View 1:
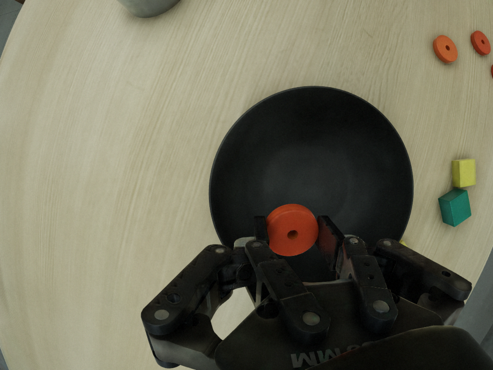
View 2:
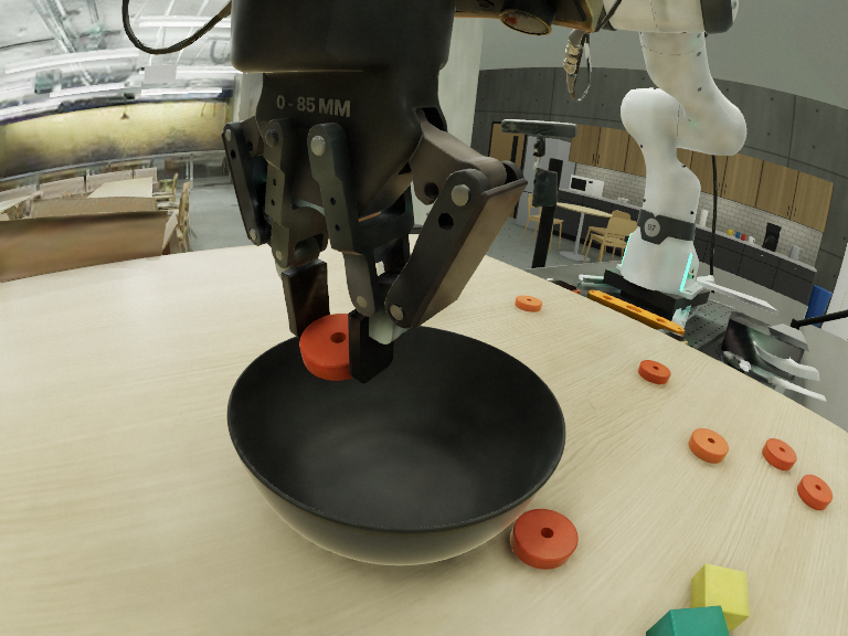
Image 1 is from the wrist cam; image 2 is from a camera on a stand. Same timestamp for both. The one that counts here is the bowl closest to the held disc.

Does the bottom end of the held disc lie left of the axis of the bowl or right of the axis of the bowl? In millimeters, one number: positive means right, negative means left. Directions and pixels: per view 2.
-30

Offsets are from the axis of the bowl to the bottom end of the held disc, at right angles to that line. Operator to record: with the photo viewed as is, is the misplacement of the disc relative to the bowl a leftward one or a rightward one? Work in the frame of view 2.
Leftward

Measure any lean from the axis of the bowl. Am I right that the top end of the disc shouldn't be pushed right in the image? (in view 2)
No

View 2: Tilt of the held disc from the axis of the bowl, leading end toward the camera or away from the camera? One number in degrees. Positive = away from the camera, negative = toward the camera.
+16.6

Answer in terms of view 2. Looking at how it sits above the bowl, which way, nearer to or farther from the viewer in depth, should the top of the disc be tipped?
Away from the viewer
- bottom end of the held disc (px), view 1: (289, 226)
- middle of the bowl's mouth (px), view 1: (318, 196)
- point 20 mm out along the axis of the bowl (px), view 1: (324, 200)
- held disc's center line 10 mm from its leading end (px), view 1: (292, 234)
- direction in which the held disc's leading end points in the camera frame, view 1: [-0.02, -0.38, 0.93]
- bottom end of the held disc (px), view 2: (340, 352)
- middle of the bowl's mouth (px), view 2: (399, 392)
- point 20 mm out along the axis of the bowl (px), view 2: (402, 358)
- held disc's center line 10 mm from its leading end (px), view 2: (337, 337)
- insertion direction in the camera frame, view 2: [-0.10, 0.91, 0.39]
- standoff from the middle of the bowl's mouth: 20 mm
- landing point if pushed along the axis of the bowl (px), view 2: (340, 387)
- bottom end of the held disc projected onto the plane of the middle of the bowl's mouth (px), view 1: (287, 219)

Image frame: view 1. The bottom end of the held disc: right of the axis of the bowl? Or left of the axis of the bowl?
left

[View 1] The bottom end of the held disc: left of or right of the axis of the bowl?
left
